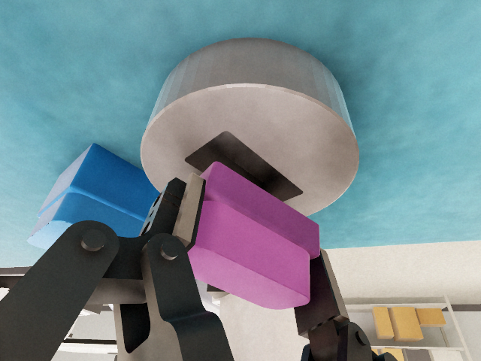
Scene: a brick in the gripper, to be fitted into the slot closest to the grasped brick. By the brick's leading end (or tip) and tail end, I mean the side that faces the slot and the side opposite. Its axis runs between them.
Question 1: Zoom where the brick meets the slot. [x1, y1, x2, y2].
[130, 70, 380, 320]
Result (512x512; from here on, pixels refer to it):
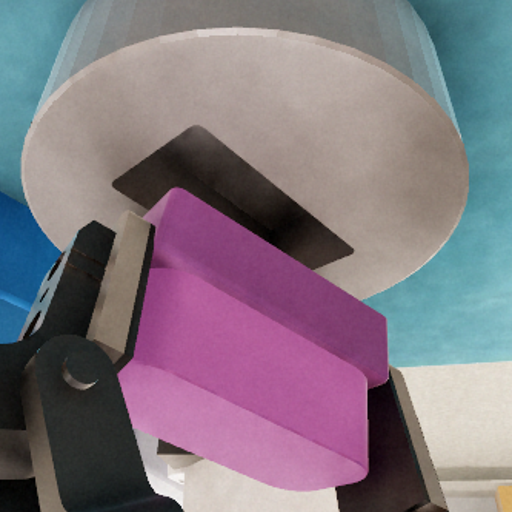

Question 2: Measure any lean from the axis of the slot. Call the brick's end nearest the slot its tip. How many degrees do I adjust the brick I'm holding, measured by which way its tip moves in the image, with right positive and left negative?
-6.5°

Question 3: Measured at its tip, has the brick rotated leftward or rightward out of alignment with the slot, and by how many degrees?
Rightward, 6.5°

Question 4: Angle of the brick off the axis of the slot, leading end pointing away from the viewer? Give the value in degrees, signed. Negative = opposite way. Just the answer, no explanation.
+5.4

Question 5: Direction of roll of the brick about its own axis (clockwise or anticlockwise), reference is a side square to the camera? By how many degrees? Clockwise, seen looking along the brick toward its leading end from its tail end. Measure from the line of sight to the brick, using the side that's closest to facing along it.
clockwise, 32.5 deg

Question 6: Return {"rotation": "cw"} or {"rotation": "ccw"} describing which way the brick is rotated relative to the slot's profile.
{"rotation": "ccw"}

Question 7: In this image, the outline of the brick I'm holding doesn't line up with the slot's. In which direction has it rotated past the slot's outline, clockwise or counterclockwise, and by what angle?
Counterclockwise, 11.2°.

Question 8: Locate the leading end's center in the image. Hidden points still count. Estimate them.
(250, 285)

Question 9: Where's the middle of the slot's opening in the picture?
(240, 220)

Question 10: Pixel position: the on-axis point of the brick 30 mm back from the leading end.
(231, 397)

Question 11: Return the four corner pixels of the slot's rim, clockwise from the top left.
(107, 184), (196, 121), (357, 252), (270, 287)

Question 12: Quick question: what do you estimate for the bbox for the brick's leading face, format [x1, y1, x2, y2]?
[108, 183, 390, 358]

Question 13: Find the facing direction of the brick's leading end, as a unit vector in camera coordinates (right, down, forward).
[0.16, -0.73, 0.66]

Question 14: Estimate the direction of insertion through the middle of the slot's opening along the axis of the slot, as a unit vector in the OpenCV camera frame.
[0.05, -0.80, 0.60]

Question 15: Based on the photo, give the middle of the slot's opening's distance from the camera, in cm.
14.9 cm

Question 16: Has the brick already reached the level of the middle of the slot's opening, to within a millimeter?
no

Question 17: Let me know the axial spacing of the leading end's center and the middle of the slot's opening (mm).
20.9 mm

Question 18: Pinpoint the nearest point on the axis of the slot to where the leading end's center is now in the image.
(237, 286)

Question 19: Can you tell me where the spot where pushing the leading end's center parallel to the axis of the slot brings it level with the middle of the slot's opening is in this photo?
(252, 219)
